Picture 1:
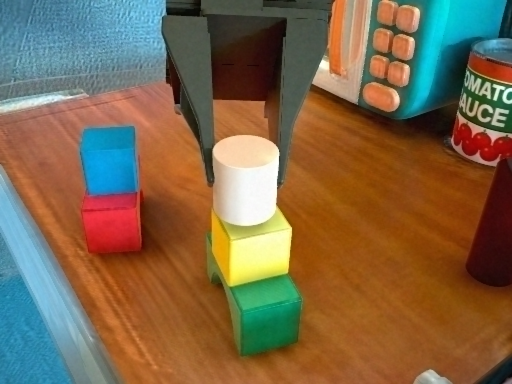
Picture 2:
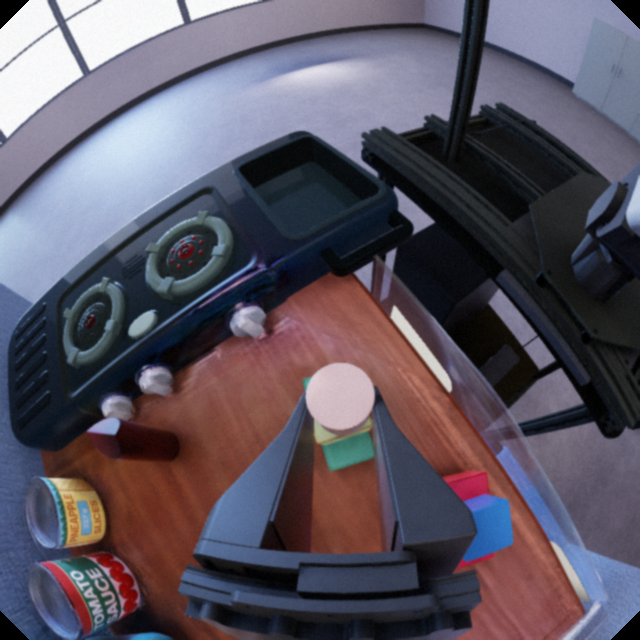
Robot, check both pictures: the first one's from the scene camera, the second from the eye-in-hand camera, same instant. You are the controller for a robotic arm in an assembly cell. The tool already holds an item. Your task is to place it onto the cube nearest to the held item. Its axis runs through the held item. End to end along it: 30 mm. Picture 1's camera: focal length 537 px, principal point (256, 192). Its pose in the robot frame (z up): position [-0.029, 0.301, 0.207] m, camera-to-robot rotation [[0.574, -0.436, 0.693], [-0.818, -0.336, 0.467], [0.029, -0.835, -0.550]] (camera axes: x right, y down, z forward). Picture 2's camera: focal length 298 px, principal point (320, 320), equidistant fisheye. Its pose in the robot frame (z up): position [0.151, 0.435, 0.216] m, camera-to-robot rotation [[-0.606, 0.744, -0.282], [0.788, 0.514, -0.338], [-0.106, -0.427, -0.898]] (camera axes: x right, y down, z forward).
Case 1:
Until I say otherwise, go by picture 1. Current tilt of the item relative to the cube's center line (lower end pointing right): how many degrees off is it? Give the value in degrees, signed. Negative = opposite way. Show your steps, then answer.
Lower end at (244, 207)
20 mm back along its center line: (245, 170)
If it were straight, that would be at (245, 169)
The difference has a component of 0.1 px right
At about 2.28 px/mm, that's 0.1 / 2.28 = 0.0 mm
Its top leans asin(0.0 / 20) = 0° that way
Answer: 0
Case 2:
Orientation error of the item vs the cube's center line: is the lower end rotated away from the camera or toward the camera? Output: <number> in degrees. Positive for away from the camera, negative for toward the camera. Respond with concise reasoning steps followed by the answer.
Lower end at (244, 207)
20 mm back along its center line: (245, 170)
If it were straight, that would be at (245, 169)
The difference has a component of 0.5 px toward the camera
At about 1.18 px/mm, that's 0.5 / 1.18 = 0.4 mm
Its top leans asin(0.4 / 20) = 1° that way, so its lower end points away from the camera
Answer: 1
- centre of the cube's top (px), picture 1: (251, 216)
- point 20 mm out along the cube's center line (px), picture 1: (252, 180)
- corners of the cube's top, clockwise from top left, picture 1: (210, 205), (270, 194), (294, 228), (229, 242)
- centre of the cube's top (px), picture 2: (336, 410)
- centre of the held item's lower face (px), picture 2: (342, 407)
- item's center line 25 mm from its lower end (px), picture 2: (340, 397)
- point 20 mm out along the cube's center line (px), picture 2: (334, 404)
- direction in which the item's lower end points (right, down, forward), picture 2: [0.11, 0.45, 0.89]
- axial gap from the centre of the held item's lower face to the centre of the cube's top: 5.8 mm
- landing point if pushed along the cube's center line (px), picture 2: (342, 409)
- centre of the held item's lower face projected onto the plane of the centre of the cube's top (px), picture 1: (244, 217)
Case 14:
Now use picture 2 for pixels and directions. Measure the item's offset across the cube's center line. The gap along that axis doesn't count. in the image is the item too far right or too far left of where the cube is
too far right
